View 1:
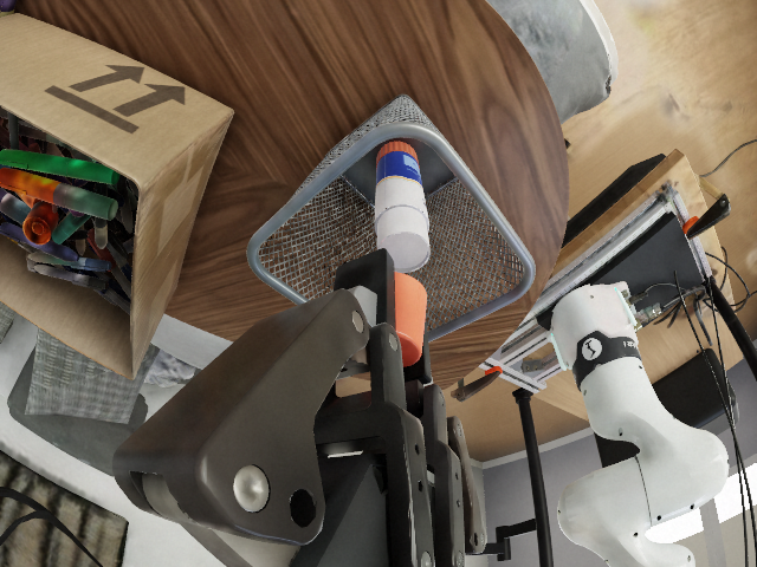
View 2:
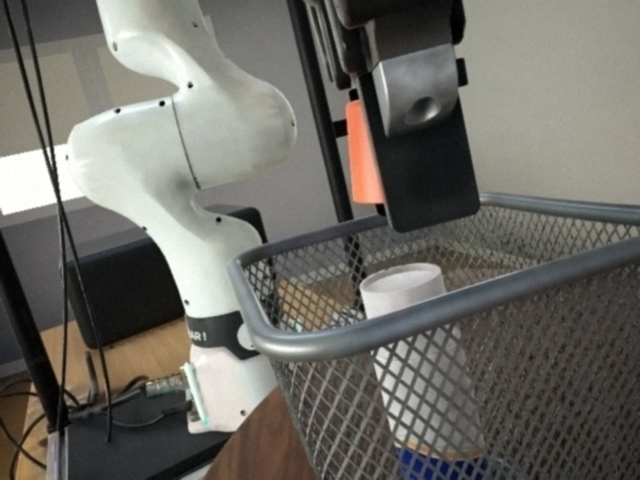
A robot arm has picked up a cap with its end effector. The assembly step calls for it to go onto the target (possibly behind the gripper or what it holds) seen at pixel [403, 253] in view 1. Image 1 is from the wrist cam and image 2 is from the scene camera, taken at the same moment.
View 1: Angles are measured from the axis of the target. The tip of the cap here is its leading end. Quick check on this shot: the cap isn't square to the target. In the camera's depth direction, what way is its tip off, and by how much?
Toward the camera, 4.2°

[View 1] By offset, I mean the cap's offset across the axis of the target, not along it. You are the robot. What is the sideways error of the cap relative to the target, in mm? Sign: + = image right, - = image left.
-5.1 mm

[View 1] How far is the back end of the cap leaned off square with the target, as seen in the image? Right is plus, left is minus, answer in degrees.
-7.8°

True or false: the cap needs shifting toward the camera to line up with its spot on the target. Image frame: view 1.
True
